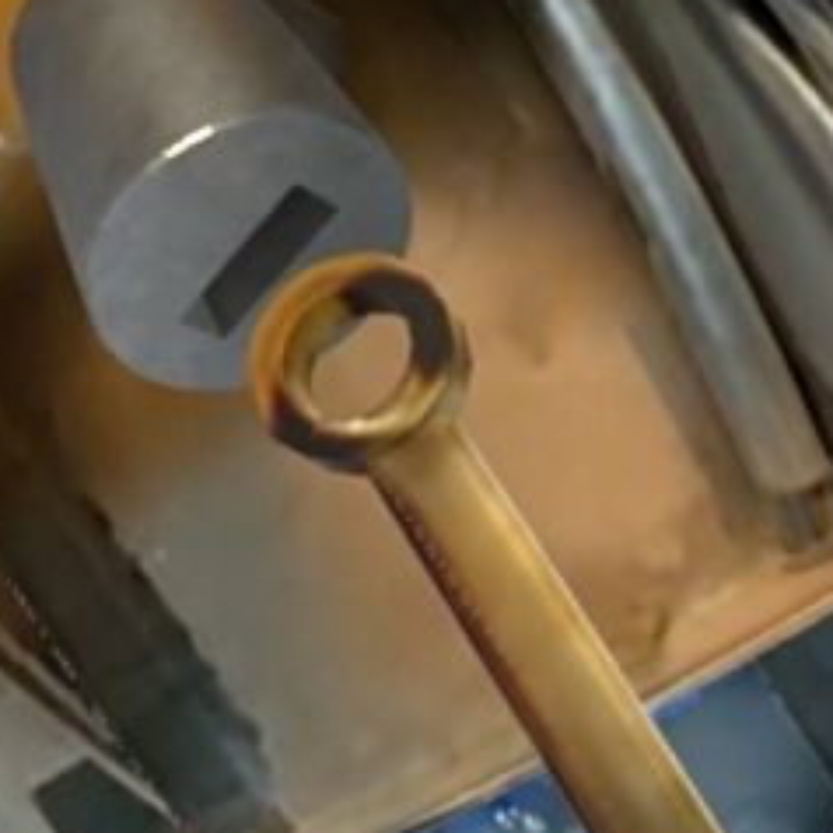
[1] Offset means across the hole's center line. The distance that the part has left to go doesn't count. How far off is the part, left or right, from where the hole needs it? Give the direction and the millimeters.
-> 3.1 mm right
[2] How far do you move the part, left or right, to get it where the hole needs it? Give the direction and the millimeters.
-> 3.1 mm left
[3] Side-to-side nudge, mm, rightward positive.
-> -3.1 mm
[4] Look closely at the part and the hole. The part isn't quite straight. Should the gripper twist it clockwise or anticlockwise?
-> anticlockwise
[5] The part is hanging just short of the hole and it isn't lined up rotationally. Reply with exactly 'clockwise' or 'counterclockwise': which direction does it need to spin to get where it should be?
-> counterclockwise
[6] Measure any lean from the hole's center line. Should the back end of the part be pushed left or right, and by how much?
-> Left, 2°
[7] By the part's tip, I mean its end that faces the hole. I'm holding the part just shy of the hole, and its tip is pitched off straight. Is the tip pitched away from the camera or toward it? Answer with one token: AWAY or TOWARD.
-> TOWARD
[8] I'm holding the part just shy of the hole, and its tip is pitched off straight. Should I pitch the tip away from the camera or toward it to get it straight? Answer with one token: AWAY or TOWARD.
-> AWAY
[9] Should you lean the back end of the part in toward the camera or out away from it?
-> toward
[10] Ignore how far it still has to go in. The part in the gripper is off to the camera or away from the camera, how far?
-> To the camera, 5.7 mm.
